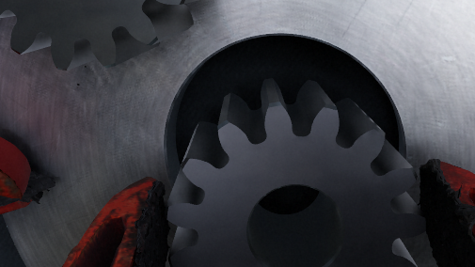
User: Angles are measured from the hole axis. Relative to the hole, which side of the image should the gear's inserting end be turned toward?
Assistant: Right
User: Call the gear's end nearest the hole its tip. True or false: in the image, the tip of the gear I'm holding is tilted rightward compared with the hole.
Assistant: False
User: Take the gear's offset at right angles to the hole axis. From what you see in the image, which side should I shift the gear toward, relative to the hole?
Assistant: The left
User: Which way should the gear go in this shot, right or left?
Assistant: It should go left.
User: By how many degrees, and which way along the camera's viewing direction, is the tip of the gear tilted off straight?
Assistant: 4° away from the camera
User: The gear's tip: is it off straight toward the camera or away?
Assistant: Away, by 4°.
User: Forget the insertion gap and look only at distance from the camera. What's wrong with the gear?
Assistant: Too far from the camera.
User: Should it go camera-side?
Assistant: Yes.
